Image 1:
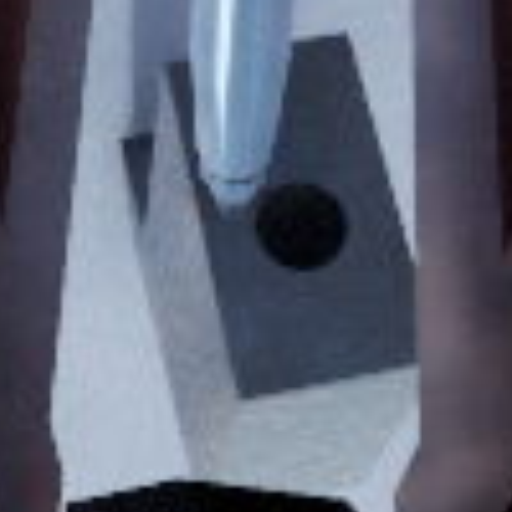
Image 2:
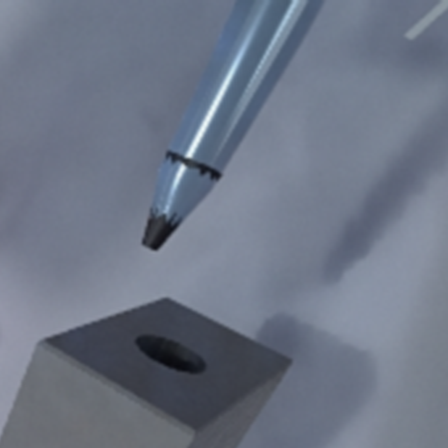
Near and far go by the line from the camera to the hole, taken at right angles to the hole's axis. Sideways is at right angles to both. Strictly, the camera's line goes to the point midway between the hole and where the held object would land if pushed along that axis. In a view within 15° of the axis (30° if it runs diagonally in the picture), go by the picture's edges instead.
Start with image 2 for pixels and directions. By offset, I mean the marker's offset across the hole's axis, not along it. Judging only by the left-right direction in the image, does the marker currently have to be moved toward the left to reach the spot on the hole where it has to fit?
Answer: No

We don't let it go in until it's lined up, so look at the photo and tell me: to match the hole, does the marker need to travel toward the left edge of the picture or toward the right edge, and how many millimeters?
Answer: Toward the right edge, 8.3 mm

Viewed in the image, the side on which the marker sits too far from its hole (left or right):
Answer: Left

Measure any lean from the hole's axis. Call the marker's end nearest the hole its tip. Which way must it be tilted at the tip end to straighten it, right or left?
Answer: right

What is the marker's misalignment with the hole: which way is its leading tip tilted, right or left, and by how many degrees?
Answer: Left, 3 degrees

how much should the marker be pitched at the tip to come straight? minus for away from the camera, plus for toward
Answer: -11°

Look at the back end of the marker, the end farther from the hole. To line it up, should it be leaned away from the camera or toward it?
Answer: Toward it

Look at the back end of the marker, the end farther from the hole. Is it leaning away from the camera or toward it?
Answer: Away

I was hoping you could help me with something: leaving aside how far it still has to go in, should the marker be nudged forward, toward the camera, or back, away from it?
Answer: forward
